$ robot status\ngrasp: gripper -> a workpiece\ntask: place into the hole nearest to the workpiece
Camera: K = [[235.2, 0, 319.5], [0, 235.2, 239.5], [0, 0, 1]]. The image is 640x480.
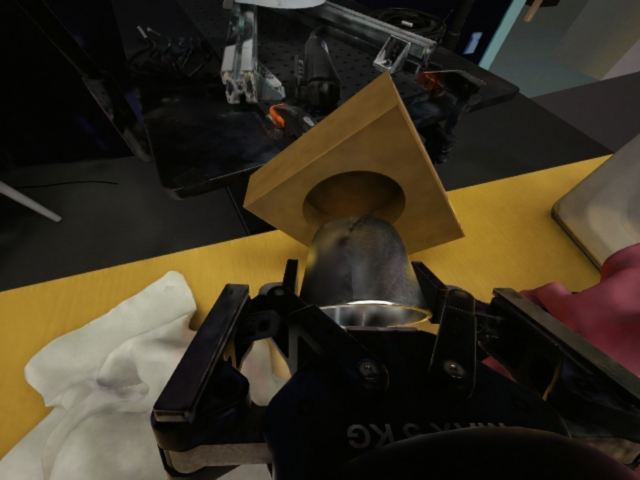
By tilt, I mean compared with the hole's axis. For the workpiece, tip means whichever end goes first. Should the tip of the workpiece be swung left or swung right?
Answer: It should be swung left.
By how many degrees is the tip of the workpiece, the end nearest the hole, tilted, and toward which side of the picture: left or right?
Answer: 2° to the right
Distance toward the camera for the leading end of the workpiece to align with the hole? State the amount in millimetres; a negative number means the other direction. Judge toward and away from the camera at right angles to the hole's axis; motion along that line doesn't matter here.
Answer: 16.1
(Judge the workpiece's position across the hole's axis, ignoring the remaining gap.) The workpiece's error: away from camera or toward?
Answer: Away from the camera.
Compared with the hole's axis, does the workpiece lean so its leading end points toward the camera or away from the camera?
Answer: Toward
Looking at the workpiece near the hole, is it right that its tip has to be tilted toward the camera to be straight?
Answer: No
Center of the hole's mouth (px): (352, 211)
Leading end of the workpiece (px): (354, 236)
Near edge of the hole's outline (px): (348, 171)
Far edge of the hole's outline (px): (355, 238)
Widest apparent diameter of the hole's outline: 104 px
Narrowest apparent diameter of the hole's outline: 67 px
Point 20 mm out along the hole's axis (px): (355, 235)
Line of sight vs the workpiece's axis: 62 deg
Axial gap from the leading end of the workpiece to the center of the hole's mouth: 10.1 mm
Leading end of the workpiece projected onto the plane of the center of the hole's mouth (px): (353, 225)
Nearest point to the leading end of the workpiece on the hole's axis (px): (354, 222)
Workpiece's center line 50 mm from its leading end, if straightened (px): (362, 306)
